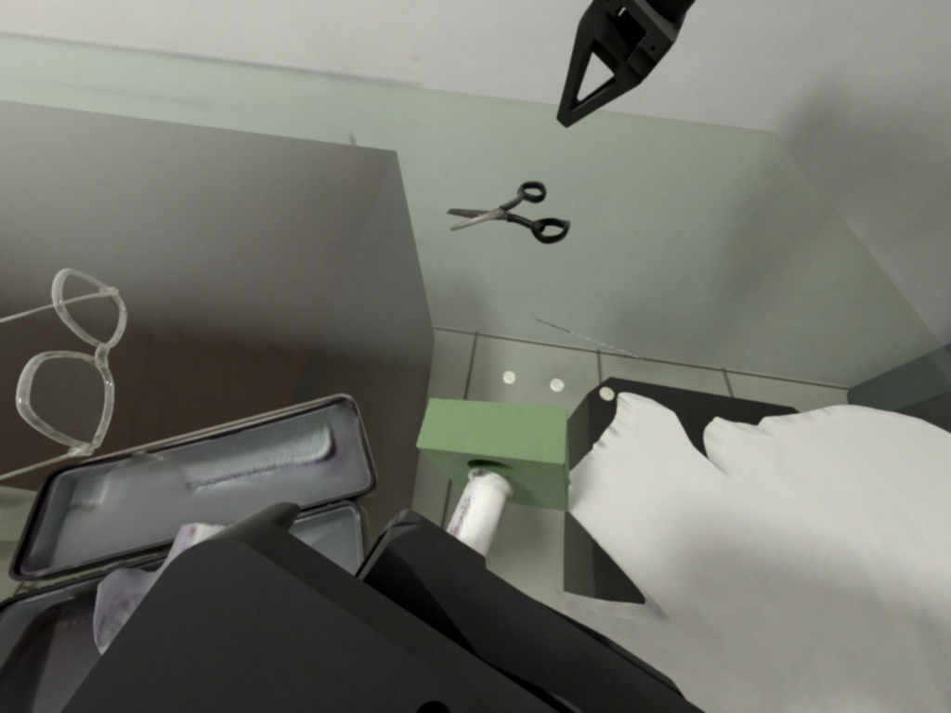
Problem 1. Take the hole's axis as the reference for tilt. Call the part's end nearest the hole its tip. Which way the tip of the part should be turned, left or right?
It should be turned to the left.

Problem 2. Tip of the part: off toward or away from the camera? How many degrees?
Away, 3°

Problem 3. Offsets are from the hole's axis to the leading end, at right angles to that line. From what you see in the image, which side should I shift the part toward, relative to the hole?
The left

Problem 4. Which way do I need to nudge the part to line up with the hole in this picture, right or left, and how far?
Left, 1 mm
